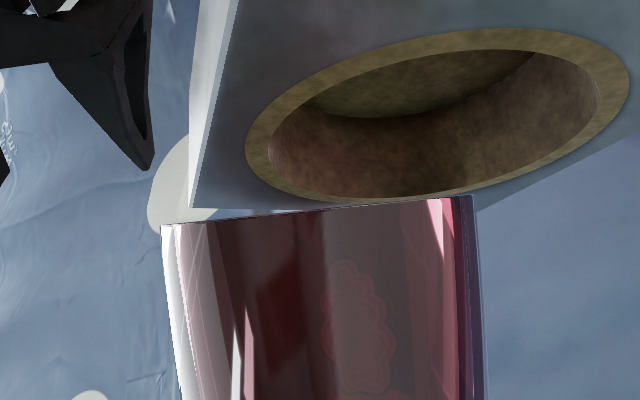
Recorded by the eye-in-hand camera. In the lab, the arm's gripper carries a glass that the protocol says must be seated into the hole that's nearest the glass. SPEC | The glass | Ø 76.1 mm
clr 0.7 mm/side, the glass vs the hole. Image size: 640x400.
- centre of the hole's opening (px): (424, 146)
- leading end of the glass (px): (317, 209)
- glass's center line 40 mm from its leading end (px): (332, 367)
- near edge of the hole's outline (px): (438, 53)
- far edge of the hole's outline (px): (416, 195)
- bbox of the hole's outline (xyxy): [268, 49, 599, 198]
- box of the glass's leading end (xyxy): [159, 193, 474, 225]
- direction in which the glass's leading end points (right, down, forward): [-0.10, -0.99, 0.02]
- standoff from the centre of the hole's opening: 12.1 mm
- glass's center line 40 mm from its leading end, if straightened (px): (331, 377)
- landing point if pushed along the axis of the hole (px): (313, 165)
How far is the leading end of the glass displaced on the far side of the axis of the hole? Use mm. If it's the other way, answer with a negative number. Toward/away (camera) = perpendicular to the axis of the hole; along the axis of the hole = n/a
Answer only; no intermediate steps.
2.4
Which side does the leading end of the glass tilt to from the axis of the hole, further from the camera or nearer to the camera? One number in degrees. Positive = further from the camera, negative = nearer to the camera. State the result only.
-18
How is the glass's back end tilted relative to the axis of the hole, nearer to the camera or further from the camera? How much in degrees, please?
further, 18°
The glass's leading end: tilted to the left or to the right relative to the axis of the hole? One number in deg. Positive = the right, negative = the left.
1
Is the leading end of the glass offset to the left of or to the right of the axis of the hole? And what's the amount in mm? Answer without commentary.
left, 28.5 mm
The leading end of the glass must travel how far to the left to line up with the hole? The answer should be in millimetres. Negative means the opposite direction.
-28.5
